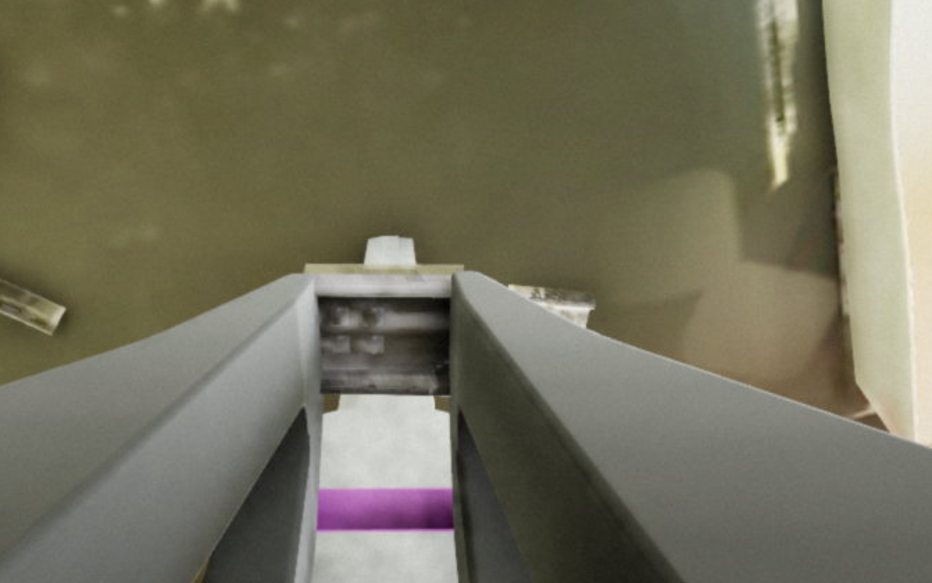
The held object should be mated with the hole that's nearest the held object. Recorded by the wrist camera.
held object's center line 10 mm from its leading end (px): (383, 303)
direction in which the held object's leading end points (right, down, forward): [0.03, 0.86, 0.51]
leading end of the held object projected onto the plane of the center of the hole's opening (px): (390, 523)
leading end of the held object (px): (386, 388)
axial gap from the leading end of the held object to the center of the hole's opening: 0.0186 m
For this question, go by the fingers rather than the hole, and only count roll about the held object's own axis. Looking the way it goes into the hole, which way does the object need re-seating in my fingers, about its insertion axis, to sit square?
Counterclockwise
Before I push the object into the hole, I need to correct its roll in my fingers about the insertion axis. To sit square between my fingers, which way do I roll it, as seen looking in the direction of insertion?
Counterclockwise
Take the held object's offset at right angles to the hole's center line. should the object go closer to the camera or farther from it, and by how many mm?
farther from the camera, 2.3 mm
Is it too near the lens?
Yes
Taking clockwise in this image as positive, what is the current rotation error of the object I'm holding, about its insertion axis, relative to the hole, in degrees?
+2.6°
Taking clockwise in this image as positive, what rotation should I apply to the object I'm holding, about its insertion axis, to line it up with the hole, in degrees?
-2.6°
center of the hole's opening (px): (383, 509)
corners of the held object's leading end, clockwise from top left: (314, 375), (461, 378), (461, 401), (309, 398)
